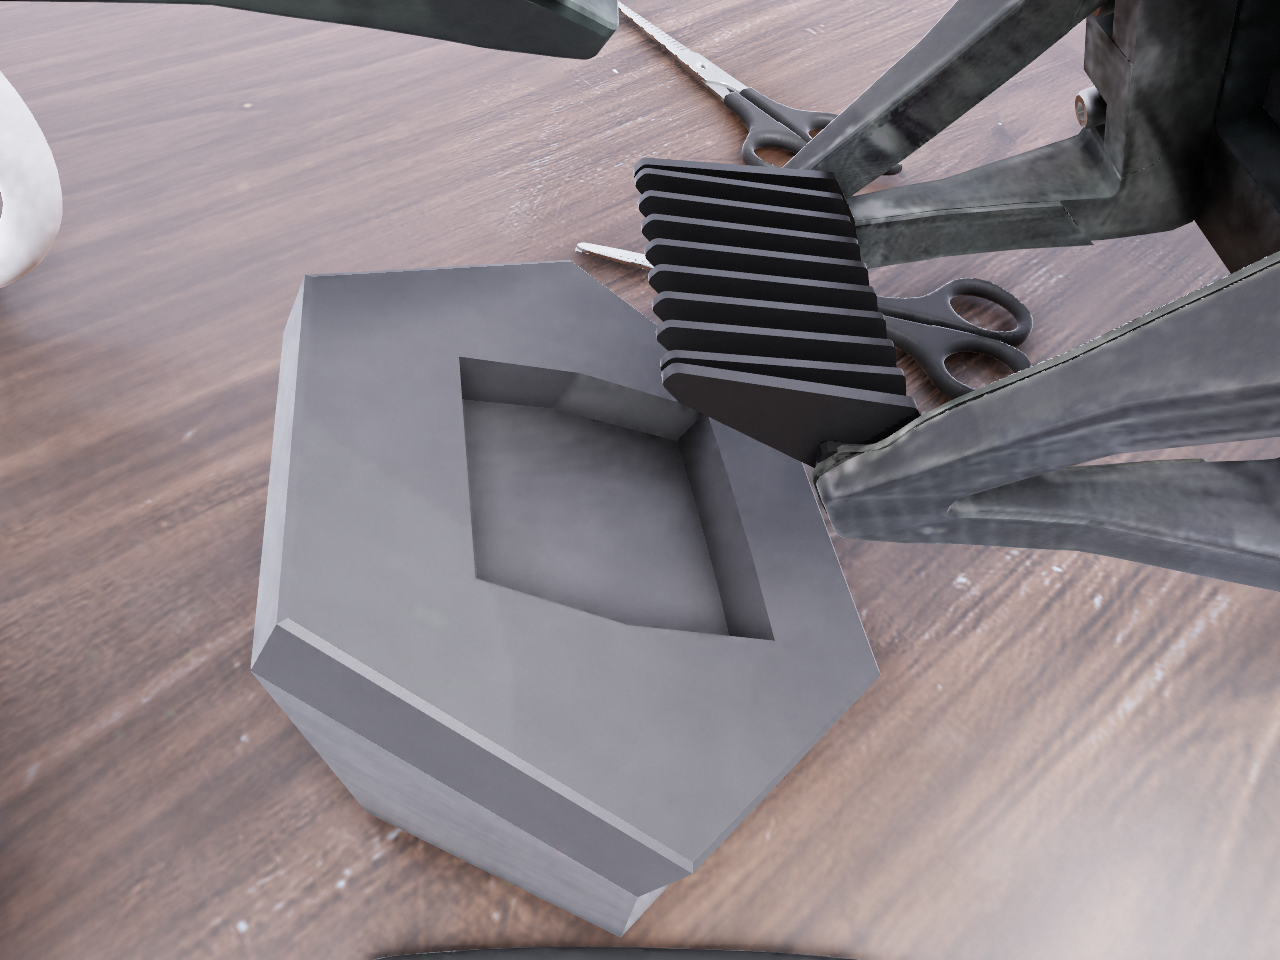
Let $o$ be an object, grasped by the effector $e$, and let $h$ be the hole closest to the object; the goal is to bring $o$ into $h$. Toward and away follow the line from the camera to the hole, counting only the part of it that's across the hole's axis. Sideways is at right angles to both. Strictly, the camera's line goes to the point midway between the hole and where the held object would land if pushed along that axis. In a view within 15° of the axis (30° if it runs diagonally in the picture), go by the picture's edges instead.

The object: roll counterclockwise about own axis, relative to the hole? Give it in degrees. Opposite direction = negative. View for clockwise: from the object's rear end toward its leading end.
-2.7
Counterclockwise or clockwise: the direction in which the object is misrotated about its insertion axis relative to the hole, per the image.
clockwise
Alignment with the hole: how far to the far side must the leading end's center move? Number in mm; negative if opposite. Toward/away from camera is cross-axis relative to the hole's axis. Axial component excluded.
-4
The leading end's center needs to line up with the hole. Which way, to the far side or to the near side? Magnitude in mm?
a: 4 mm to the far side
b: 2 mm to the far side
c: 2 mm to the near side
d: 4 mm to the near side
d
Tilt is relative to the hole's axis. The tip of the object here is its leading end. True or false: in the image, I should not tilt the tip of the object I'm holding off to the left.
True
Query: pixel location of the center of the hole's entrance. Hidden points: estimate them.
[617, 489]
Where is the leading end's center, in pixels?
[767, 350]
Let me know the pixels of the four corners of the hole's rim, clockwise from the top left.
[457, 336], [708, 411], [777, 641], [477, 608]
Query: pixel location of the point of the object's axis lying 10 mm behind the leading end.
[818, 312]
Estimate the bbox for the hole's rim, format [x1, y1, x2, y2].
[457, 336, 777, 641]
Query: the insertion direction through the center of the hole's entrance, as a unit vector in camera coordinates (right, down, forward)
[-0.54, 0.56, 0.63]
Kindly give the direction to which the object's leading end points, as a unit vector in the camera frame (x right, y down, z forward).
[-0.65, 0.46, 0.60]
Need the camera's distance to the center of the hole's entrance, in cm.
14.3 cm
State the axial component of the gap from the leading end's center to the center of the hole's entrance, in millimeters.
37 mm
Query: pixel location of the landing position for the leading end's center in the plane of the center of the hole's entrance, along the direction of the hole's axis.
[637, 485]
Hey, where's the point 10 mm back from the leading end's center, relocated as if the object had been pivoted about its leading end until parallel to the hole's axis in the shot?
[811, 304]
